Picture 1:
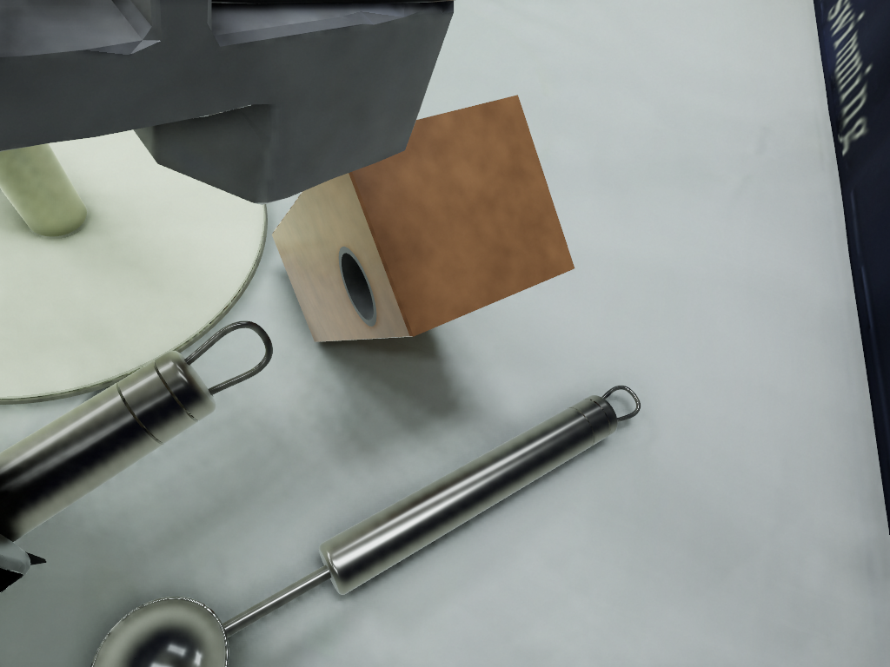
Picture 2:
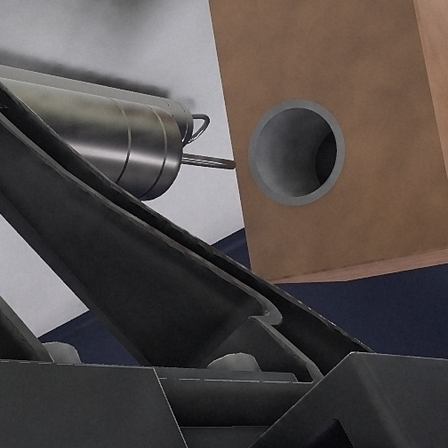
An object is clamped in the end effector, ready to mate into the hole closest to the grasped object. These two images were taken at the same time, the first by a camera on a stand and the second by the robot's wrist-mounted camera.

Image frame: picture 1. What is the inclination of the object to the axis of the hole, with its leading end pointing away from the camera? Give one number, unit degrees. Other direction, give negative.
-4

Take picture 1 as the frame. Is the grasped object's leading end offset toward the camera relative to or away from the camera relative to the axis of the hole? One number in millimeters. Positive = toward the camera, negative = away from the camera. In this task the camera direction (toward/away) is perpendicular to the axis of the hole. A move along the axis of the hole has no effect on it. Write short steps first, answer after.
Picture 1: leading end at (267, 334), hole at (357, 287)
Picture 2: leading end at (222, 164), hole at (295, 152)
Let g be the gap along the axis, d the offset away from picture 1's camera, and s the offset downward in picture 1
s ≈ 3.0 mm
In picture 1 it looks 21.4 mm out along the axis: 0.96 g + 0.29 d = 21.4
In picture 2 it looks 4.3 mm across the axis (down is positive): -0.92 d + 0.4 s = 4.3
Solving: g = 23.3 mm, d = -3.4 mm
So: 3.4

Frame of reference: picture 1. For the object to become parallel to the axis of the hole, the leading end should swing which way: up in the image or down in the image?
down
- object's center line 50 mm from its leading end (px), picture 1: (35, 479)
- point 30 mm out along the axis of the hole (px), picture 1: (230, 333)
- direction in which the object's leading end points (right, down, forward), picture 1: [0.78, -0.55, 0.29]
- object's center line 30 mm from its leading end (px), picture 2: (88, 144)
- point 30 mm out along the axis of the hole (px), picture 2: (214, 136)
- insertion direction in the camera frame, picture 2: [0.55, 0.06, 0.83]
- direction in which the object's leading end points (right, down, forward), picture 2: [0.72, 0.09, 0.69]
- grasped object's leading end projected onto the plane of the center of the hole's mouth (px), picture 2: (284, 173)
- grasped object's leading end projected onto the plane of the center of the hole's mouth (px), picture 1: (365, 297)
